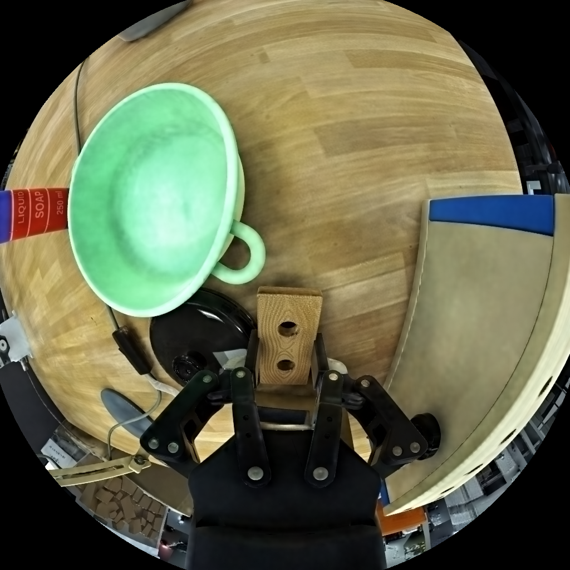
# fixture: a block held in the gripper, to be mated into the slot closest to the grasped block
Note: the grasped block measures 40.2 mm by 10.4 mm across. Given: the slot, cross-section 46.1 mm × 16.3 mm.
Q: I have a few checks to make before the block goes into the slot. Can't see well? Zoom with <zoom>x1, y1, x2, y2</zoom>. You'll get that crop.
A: <zoom>200, 210, 430, 440</zoom>
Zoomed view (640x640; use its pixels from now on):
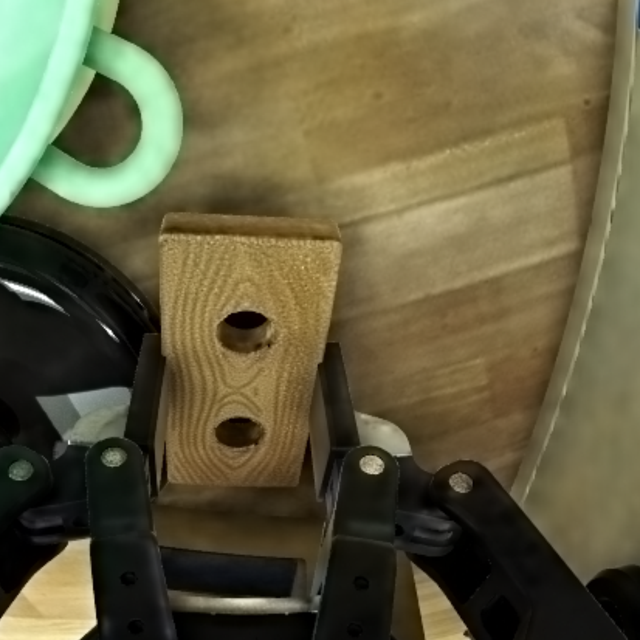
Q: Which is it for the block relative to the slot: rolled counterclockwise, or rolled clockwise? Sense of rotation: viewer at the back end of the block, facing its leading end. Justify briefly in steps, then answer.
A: Across its leading end, its midline runs from [169, 471] to [296, 475]
Matched to the slot, that would run from [169, 467] to [296, 479]
So it's rolled about 5° counterclockwise
So: counterclockwise
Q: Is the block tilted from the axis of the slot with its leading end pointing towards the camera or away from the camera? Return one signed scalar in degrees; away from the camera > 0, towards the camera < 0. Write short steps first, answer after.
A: Leading end at [233, 474]
50 mm back along its center line: [241, 358]
If it were straight, that would be at [241, 339]
The difference has a component of 16.4 px towards the camera
At about 1.93 px/mm, that's 16.4 / 1.93 = 8.5 mm
Its back end leans asin(8.5 / 50) = 10° that way, so its leading end points away from the camera
So: 10
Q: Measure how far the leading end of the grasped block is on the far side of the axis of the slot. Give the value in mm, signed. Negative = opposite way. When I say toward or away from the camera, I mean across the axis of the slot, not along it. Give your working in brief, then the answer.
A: Leading end at [233, 474], slot at [226, 574]
Gap along the axis ≈ 30.4 mm
Pushed straight in, it lands at [228, 535]
Its miss has a component of 38.9 px away from the camera
Scale that way ≈ 2.22 px/mm
Offset = 38.9 / 2.22 = 17.5 mm
So: 17.5
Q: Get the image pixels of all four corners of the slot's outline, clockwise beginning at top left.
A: [159, 547], [297, 560], [297, 598], [150, 584]
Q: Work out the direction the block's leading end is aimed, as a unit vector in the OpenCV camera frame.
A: [-0.05, 0.89, 0.45]
